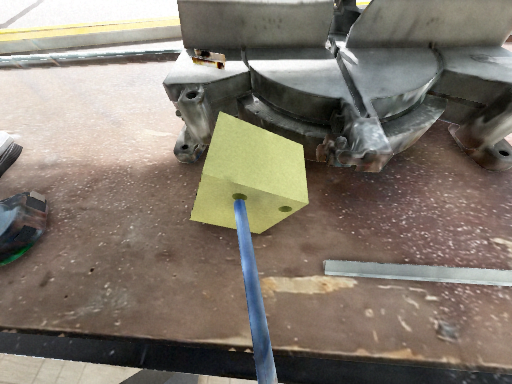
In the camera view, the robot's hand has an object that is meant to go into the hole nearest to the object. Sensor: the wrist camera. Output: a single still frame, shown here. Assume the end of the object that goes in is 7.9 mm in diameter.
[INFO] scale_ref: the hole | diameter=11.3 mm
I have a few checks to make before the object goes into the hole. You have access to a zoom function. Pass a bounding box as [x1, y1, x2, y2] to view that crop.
[180, 170, 280, 270]
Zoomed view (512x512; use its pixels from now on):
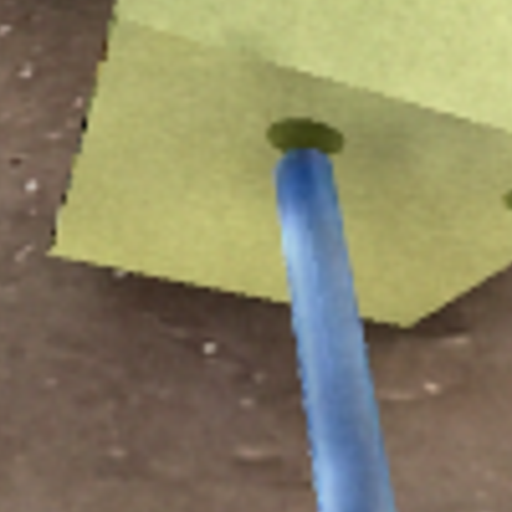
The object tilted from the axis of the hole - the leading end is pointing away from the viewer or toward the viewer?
Away
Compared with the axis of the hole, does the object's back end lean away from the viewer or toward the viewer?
Toward
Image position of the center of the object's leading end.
(301, 160)
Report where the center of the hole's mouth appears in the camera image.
(305, 139)
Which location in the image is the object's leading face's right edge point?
(330, 158)
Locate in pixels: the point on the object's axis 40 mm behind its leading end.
(348, 460)
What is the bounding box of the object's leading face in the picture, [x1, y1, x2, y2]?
[272, 143, 330, 176]
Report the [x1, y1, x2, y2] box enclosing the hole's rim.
[265, 118, 345, 157]
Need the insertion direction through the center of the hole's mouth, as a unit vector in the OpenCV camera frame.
[0.07, -0.85, 0.51]
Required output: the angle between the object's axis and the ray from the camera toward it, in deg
56.5°
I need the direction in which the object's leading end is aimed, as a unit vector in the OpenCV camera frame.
[-0.19, -0.79, 0.58]
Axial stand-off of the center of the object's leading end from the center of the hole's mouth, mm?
4.7 mm
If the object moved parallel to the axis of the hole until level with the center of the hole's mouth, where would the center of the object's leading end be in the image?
(305, 129)
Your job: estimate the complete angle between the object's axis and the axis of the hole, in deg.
15.6°
